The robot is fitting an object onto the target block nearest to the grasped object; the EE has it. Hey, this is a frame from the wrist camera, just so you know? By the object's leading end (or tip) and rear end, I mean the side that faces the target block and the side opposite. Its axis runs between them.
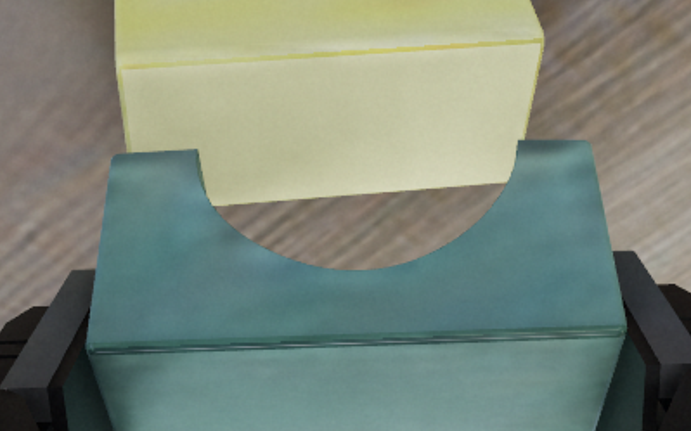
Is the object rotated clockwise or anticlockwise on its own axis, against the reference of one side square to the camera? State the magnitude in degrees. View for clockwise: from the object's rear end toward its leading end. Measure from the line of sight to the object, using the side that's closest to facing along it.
0.4° anticlockwise
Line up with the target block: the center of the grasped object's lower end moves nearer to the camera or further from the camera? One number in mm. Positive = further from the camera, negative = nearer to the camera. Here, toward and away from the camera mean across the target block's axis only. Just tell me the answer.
-0.2
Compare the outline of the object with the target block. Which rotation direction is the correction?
Clockwise
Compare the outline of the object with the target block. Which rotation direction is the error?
Counterclockwise
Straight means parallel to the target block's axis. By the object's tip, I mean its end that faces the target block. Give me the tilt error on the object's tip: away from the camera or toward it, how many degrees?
Toward the camera, 3.0°
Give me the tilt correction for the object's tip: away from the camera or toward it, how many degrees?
Away from the camera, 3.0°
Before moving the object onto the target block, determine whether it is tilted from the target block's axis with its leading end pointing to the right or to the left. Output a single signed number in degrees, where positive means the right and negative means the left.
+7.2
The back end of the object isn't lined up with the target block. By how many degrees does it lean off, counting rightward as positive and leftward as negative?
-7.2°
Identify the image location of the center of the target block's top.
[334, 132]
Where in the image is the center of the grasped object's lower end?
[352, 218]
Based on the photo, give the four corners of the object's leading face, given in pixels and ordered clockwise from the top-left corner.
[106, 150], [590, 136], [562, 277], [146, 290]
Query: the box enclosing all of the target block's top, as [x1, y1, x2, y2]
[108, 38, 548, 218]
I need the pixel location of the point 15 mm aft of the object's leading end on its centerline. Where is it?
[354, 308]
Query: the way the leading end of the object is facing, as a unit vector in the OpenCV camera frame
[-0.04, -0.79, 0.61]
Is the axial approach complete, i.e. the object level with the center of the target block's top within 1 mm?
no
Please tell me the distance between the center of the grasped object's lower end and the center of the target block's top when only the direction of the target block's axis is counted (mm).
17.5
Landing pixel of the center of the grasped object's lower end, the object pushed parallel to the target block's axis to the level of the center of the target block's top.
[335, 132]
